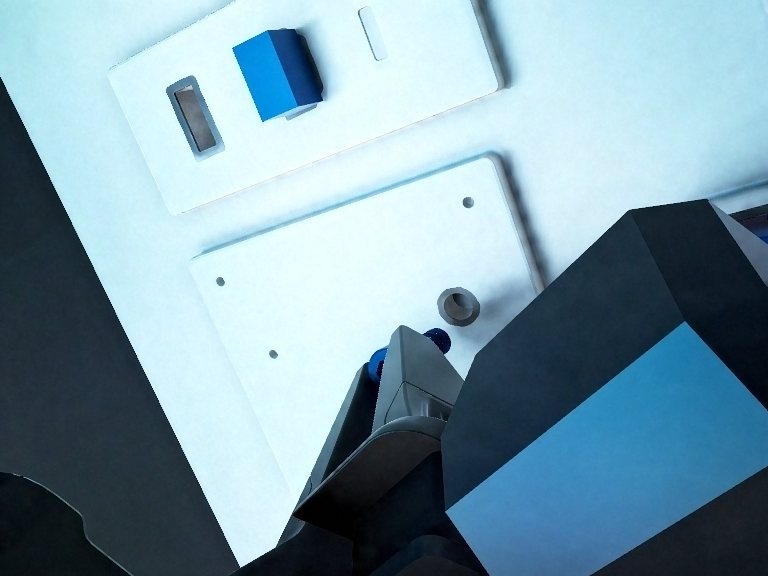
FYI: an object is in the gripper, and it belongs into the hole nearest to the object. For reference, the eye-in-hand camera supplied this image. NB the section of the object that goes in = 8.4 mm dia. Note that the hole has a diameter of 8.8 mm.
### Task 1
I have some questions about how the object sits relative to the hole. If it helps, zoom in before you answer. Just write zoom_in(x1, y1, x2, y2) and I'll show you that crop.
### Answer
zoom_in(380, 260, 490, 370)
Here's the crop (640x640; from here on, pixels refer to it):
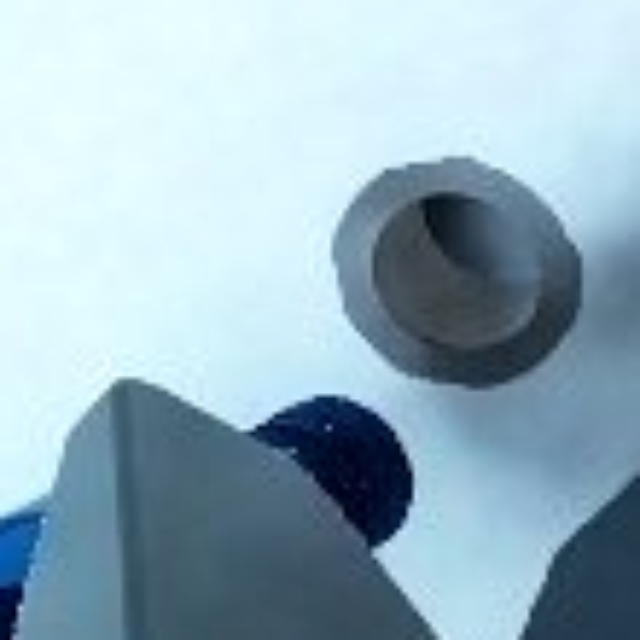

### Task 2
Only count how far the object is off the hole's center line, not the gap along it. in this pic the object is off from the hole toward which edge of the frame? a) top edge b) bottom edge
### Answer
b

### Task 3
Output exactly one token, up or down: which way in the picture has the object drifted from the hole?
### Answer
down

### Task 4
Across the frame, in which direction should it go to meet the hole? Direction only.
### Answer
right

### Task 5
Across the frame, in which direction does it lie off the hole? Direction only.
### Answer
left

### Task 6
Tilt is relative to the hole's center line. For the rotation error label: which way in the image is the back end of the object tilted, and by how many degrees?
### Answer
Left, 12°

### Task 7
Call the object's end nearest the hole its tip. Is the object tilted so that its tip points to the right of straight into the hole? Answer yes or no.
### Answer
yes

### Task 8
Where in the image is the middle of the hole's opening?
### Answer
(455, 274)

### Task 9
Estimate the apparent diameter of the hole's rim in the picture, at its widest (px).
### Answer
173 px

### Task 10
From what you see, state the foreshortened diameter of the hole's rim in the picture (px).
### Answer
154 px

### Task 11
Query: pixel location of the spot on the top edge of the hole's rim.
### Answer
(458, 193)

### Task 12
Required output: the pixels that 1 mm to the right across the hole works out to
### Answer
19.2

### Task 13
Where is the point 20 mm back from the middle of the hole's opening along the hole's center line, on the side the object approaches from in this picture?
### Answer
(348, 430)

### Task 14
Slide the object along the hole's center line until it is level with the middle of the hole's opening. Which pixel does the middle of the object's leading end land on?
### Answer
(396, 389)

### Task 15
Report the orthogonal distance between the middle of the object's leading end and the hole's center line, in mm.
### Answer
7.5 mm
